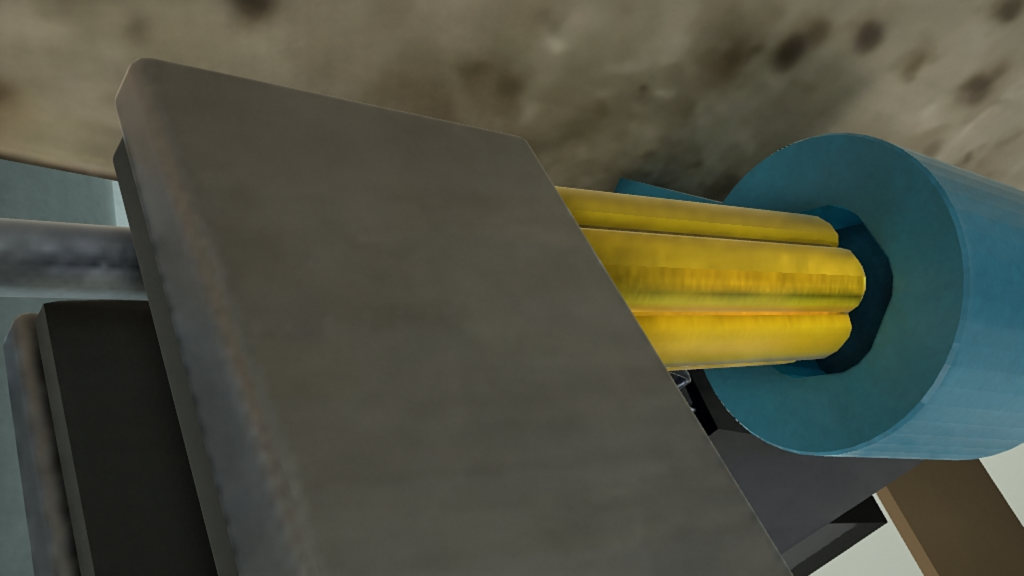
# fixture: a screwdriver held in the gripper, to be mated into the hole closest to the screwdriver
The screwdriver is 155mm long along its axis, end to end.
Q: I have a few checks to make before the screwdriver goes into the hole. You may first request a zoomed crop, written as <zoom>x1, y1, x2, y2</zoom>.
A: <zoom>420, 0, 980, 560</zoom>
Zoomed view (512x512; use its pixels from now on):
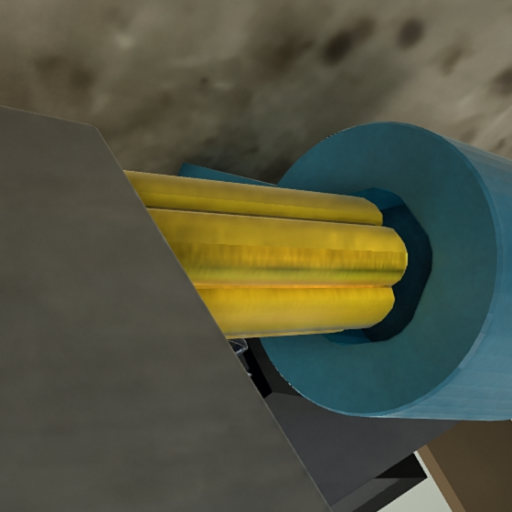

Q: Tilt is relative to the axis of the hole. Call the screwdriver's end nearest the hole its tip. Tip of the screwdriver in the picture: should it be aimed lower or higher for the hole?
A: lower

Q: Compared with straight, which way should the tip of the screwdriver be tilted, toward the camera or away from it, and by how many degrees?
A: Toward the camera, 5°

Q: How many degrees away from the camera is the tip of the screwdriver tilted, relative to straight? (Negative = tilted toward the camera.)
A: 5°
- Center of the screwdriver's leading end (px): [353, 265]
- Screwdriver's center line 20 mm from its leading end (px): [254, 262]
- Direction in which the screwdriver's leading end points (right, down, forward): [0.74, 0.02, 0.67]
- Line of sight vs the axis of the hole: 36°

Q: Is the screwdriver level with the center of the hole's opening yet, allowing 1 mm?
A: Yes
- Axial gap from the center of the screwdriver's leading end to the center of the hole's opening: 0.9 mm
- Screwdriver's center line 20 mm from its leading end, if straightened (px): [245, 244]
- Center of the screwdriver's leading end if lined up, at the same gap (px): [354, 265]
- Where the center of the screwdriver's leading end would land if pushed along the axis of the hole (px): [357, 266]
